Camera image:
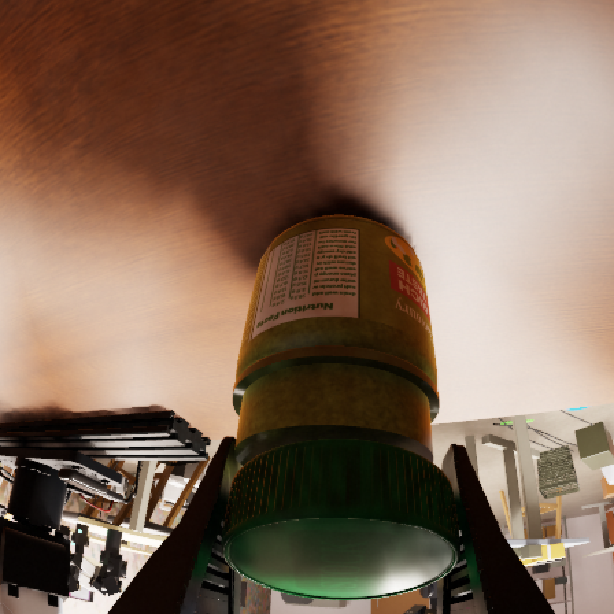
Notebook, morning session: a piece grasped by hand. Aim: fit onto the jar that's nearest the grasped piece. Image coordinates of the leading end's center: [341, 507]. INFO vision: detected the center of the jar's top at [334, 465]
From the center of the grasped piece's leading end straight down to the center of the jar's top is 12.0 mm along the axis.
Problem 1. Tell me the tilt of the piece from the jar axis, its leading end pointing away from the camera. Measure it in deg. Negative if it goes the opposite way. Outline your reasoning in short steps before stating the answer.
If it were straight, the piece would be seen about 78° from end-on
It's seen about 61° from end-on
Its tail end leans 78 - 61 = 17° closer to the camera, so its leading end points farther from the camera
=> 17
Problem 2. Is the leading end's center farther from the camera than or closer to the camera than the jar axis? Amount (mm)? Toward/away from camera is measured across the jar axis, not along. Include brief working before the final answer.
Leading end at [341, 507], jar at [334, 465]
Gap along the axis ≈ 12.0 mm
Pushed straight on, it lands at [342, 470]
Its miss has a component of 4.5 px farther from the camera
Scale that way ≈ 0.97 px/mm
Offset = 4.5 / 0.97 = 4.6 mm
=> farther, 4.6 mm
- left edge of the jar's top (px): [236, 460]
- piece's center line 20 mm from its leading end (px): [340, 569]
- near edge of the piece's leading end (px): [344, 437]
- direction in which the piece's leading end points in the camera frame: [0.00, -0.67, 0.75]
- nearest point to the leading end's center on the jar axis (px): [332, 504]
